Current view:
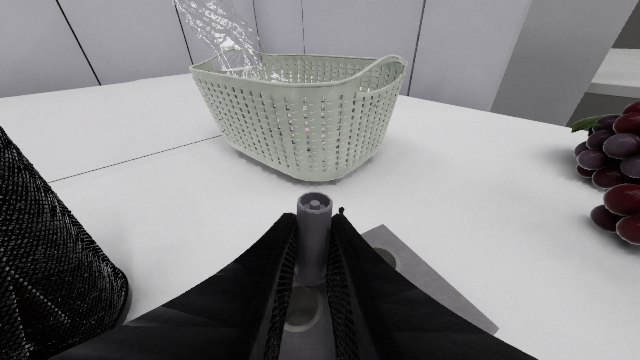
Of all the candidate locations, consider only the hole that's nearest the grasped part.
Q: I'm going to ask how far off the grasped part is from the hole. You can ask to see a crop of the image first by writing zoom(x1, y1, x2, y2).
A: zoom(180, 140, 400, 360)
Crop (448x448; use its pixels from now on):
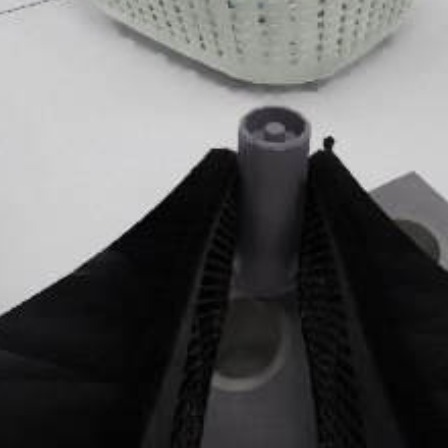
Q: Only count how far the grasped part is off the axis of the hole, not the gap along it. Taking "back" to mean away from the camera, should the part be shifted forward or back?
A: forward
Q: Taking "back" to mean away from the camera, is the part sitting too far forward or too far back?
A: too far back
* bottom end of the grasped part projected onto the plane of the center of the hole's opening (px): [267, 292]
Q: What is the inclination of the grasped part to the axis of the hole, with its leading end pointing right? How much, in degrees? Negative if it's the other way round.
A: -6
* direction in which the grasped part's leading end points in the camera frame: [-0.06, 0.86, 0.50]
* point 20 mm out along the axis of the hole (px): [232, 276]
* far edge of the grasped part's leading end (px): [261, 237]
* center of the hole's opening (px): [241, 335]
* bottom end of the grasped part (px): [265, 266]
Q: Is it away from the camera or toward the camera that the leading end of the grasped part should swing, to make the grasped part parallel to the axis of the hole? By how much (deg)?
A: 3° away
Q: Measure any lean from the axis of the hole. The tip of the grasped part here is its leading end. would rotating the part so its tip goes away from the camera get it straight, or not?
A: yes
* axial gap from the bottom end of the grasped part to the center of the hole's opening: 9.5 mm
